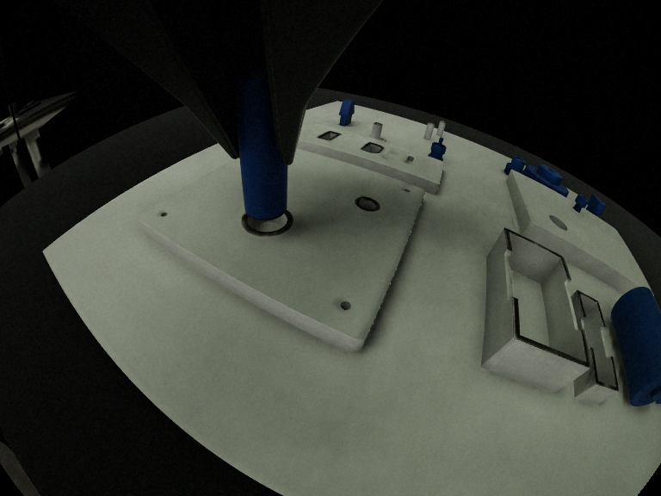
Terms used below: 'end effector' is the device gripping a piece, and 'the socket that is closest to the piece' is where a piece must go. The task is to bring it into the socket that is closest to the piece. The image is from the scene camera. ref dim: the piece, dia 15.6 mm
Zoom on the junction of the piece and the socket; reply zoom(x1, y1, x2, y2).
zoom(110, 30, 390, 310)
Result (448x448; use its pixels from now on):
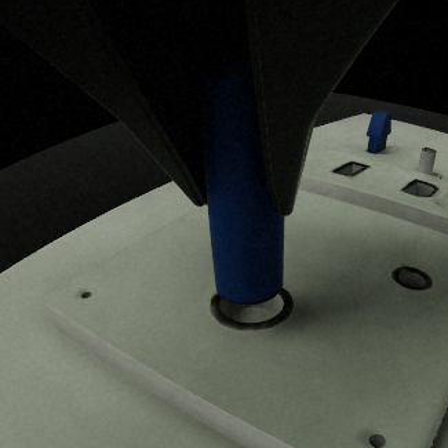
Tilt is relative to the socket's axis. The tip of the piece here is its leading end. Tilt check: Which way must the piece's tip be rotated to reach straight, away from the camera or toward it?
The tip must be rotated 5° toward the camera.
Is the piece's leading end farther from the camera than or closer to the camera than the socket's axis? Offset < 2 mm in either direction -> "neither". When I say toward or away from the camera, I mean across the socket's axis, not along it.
Closer
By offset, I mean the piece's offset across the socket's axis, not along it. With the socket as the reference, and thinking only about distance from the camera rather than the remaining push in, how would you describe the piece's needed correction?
Further from the camera
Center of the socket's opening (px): (251, 302)
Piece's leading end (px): (249, 284)
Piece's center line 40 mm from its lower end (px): (245, 114)
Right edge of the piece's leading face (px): (283, 282)
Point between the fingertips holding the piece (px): (245, 185)
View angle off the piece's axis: 51°
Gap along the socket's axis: 12.2 mm
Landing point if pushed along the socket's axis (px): (250, 325)
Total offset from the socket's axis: 9.4 mm
